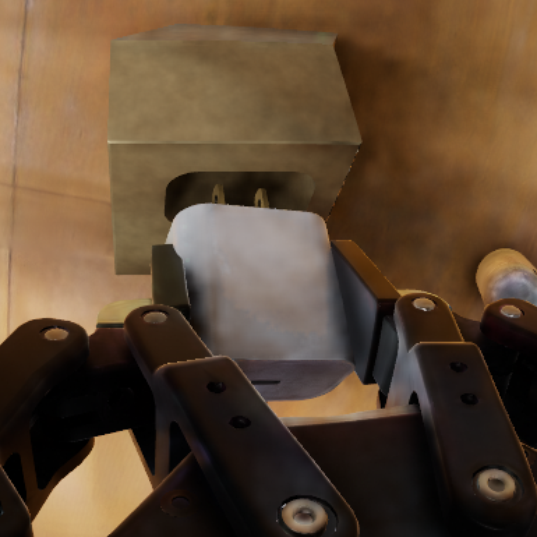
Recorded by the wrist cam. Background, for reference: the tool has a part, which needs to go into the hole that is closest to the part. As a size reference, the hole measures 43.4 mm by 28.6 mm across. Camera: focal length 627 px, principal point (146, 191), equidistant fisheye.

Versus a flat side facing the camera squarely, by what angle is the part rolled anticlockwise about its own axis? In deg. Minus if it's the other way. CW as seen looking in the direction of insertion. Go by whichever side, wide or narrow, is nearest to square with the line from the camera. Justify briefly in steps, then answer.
Across its leading end, its midline runs from (214, 187) to (261, 192)
Square to the camera, that would run from (213, 193) to (263, 186)
So it's rolled about 22° clockwise
Final answer: -22
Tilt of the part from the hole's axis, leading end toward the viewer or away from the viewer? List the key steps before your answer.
Leading end at (238, 189)
50 mm back along its center line: (260, 352)
If it were straight, that would be at (256, 357)
The difference has a component of 4.0 px toward the viewer
At about 1.35 px/mm, that's 4.0 / 1.35 = 3.0 mm
Its rear end leans asin(3.0 / 50) = 3° that way, so its leading end points away from the viewer
Final answer: away
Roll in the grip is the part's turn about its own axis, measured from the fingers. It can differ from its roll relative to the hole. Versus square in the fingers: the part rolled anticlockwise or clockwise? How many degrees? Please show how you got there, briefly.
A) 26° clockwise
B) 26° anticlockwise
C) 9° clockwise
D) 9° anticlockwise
Across its leading end, its midline runs from (214, 187) to (261, 192)
Square in the fingers, that would run from (213, 190) to (262, 189)
So it's rolled about 9° clockwise
Final answer: C
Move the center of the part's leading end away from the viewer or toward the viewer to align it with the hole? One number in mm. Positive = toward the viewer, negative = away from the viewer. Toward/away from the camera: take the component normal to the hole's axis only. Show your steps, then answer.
Leading end at (238, 189), hole at (239, 200)
Gap along the axis ≈ 0.4 mm
Pushed straight in, it lands at (238, 188)
Its miss has a component of 12.2 px toward the viewer
Scale that way ≈ 1.95 px/mm
Offset = 12.2 / 1.95 = 6.3 mm
Final answer: -6.3
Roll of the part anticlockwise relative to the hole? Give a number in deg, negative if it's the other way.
-9
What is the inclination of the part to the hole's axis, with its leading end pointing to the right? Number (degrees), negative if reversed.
-1
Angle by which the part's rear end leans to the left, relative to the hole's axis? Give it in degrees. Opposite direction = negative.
-1
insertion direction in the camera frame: [-0.02, -0.82, 0.57]
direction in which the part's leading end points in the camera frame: [-0.02, -0.78, 0.62]
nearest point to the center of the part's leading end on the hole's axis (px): (239, 202)
